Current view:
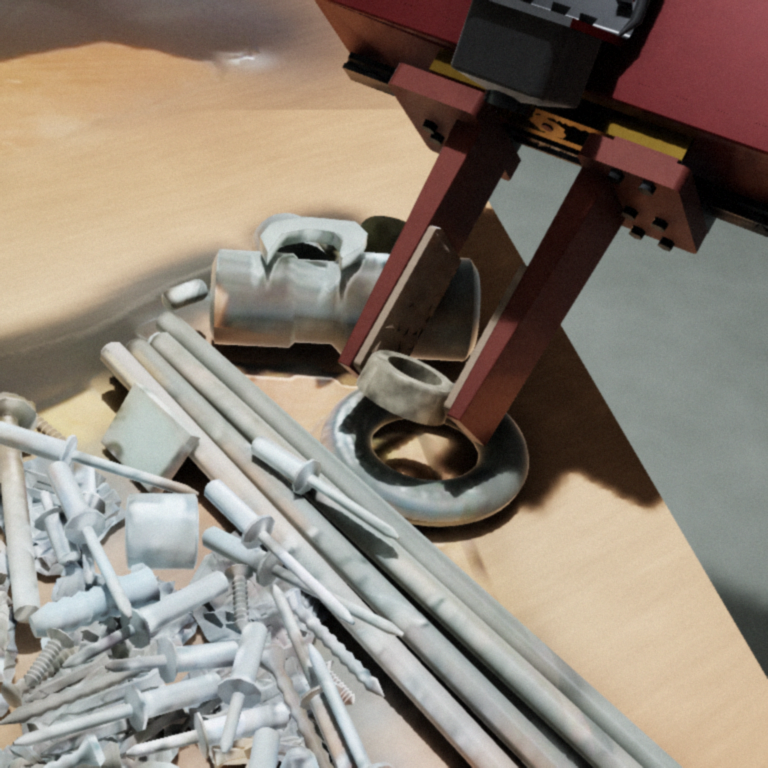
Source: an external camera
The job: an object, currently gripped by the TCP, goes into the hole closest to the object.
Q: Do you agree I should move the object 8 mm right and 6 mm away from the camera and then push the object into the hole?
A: No. Swing the object's tail end 15.1 degrees left and 21.9 degrees towards the camera, pivoting on its lower end. Then make that move, and push it straight in.
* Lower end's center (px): x=400, y=401
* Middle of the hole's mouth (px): x=427, y=433
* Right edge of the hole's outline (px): x=494, y=445
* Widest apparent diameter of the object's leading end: 97 px
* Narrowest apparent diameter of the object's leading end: 27 px
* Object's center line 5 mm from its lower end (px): x=409, y=382
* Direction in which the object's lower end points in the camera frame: [-0.41, 0.87, 0.27]
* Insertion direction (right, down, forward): [-0.12, 0.78, 0.62]
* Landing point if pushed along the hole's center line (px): x=393, y=443
